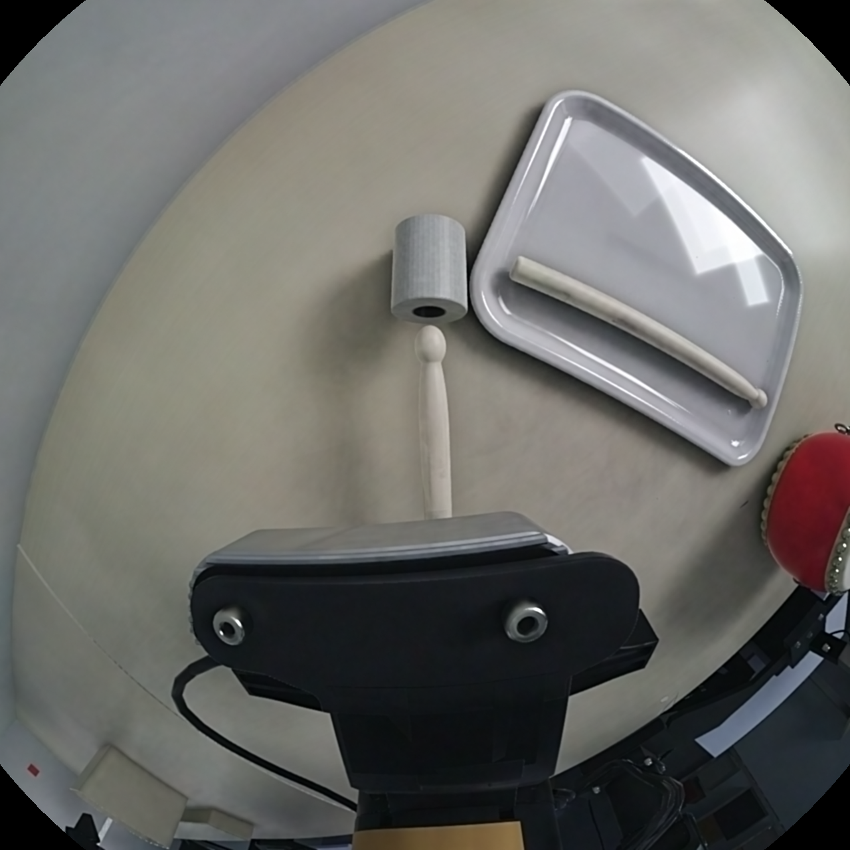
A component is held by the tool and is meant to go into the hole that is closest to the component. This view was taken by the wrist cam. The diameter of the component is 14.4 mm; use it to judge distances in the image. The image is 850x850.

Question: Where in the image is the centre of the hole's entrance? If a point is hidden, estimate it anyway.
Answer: [429, 312]

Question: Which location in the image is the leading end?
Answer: [429, 325]

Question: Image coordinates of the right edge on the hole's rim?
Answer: [445, 312]

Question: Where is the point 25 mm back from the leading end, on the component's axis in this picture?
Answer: [431, 378]

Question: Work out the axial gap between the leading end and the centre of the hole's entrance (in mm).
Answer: 8

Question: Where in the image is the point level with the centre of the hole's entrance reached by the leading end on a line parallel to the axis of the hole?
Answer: [429, 309]

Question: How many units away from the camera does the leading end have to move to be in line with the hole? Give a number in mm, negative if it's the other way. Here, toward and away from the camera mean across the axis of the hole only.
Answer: 3

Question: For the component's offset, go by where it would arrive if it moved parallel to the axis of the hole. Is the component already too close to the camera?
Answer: Yes

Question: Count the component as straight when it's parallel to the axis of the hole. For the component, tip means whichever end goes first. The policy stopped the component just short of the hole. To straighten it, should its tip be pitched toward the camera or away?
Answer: Its tip should be pitched away from the camera.

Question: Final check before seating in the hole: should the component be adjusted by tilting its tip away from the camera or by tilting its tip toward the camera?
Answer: It should be adjusted by tilting its tip 16° away from the camera.

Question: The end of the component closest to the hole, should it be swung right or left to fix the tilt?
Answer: It should be swung right.

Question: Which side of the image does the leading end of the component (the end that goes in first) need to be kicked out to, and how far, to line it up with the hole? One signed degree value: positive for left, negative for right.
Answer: -3°
